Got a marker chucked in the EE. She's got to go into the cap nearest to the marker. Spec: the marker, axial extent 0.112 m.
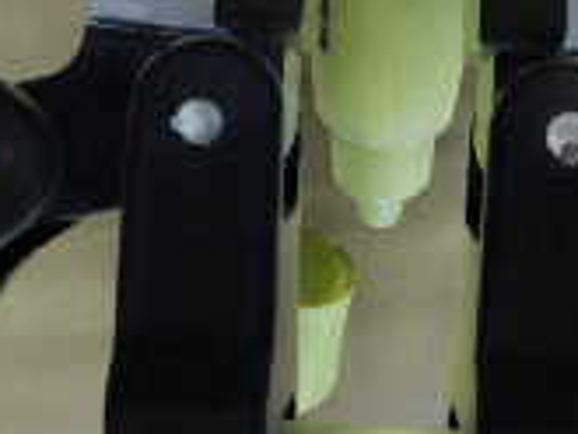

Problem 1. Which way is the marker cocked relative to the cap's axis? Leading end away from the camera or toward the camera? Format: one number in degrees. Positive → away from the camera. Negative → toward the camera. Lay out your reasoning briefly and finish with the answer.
If it were straight, the marker would be seen about 50° from end-on
It's seen about 47° from end-on
Its rear end leans 50 - 47 = 3° toward the camera, so its leading end points away from the camera
Answer: +3
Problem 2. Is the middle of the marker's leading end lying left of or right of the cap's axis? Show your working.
Leading end at [378, 225], cap at [297, 264]
Gap along the axis ≈ 11.2 mm
Pushed straight in, it lands at [359, 284]
Its miss has a component of 64.7 px right
Scale that way ≈ 7.66 px/mm
Offset = 64.7 / 7.66 = 8.4 mm
Answer: Right
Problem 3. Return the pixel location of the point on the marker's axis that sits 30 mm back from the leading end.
[388, 29]
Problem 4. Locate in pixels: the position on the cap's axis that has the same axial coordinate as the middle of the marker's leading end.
[314, 204]
